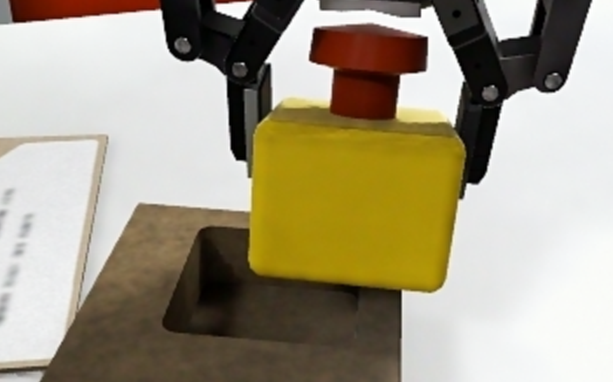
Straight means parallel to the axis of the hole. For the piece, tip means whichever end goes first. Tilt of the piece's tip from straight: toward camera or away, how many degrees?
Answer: Toward, 16°
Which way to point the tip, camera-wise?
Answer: Away from the camera.
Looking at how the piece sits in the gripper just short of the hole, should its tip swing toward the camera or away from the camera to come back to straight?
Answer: Its tip should swing 16° away from the camera.
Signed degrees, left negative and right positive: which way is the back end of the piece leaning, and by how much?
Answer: +2°
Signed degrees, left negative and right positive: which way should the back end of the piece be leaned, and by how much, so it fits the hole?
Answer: -2°
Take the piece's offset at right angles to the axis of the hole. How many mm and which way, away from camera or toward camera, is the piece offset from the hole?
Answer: 4.8 mm away from the camera.
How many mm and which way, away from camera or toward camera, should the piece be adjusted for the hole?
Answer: 4.8 mm toward the camera.
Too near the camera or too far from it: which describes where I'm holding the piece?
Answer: Too far from it.
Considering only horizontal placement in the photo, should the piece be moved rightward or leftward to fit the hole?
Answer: It should be moved leftward.
